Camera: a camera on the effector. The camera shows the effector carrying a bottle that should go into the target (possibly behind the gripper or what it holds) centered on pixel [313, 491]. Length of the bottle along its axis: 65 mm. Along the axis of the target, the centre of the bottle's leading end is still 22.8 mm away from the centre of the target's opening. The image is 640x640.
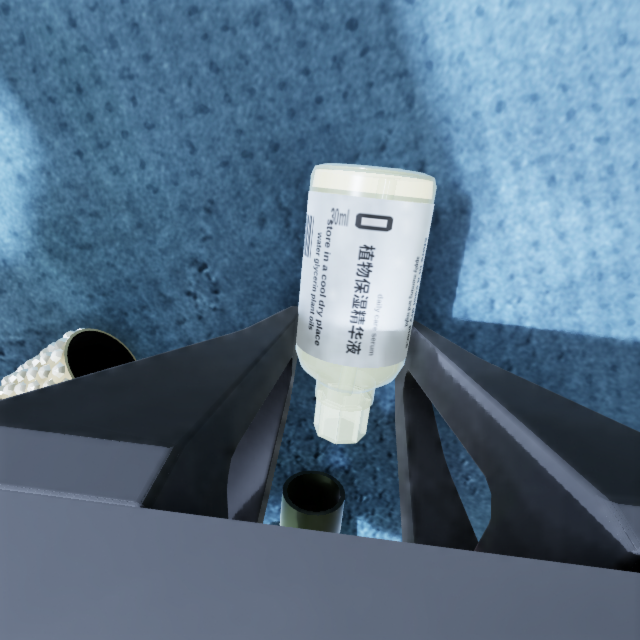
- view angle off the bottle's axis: 58 deg

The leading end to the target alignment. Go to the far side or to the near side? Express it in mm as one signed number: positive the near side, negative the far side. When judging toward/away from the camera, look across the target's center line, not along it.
-2.0

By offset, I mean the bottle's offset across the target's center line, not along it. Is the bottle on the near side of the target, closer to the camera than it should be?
Yes
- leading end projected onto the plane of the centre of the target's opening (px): (330, 498)
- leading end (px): (339, 428)
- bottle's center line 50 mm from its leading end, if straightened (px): (363, 238)
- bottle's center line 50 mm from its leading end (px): (365, 239)
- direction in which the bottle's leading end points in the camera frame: [-0.10, 0.95, 0.31]
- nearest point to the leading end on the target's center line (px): (321, 422)
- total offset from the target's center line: 5.4 mm
